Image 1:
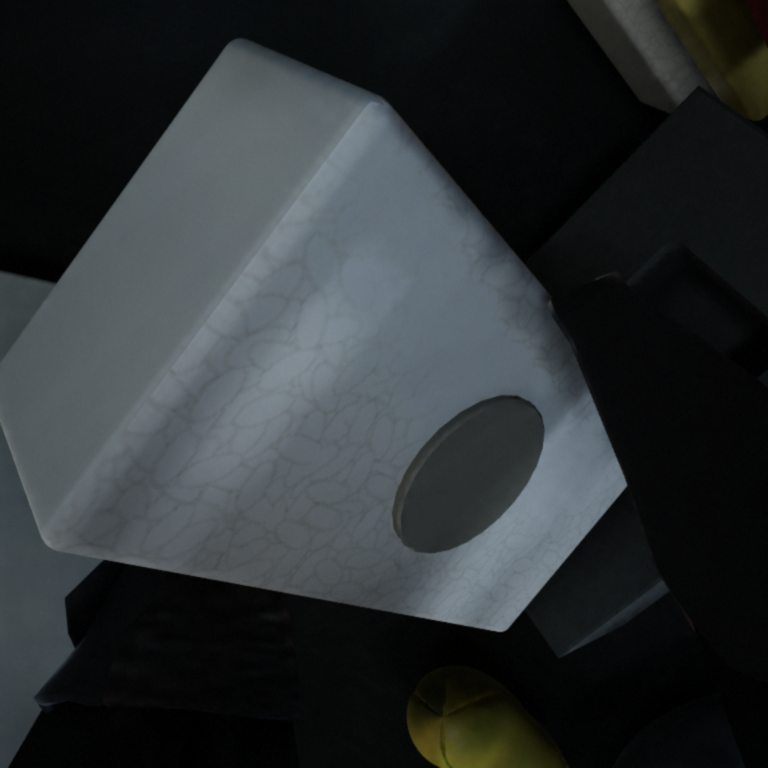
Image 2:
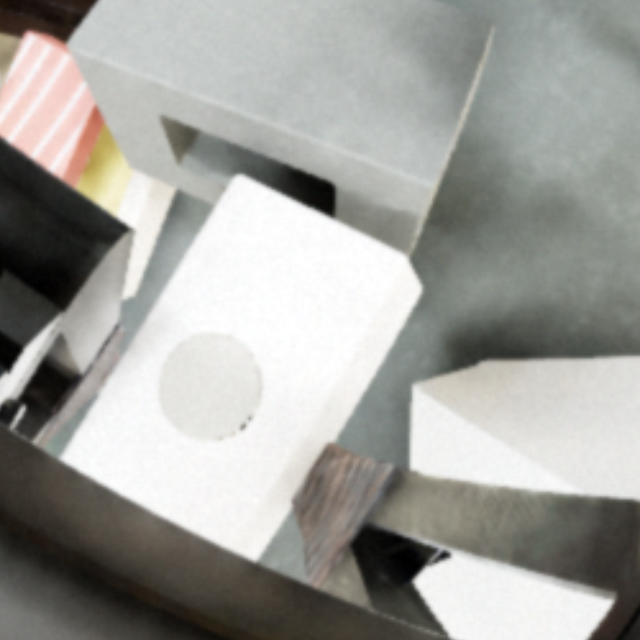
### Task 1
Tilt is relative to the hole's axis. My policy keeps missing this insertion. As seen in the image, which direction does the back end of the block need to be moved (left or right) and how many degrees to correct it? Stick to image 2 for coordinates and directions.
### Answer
Right, 4 degrees
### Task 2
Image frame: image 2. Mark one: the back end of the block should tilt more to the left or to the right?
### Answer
right
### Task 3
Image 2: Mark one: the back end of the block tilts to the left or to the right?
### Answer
left
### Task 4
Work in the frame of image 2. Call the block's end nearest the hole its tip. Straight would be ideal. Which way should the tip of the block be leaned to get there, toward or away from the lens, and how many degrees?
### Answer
Away from the lens, 11°
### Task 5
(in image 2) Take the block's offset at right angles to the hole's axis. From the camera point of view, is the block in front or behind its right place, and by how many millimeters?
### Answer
In front, 9 mm
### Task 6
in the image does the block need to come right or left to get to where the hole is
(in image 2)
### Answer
left
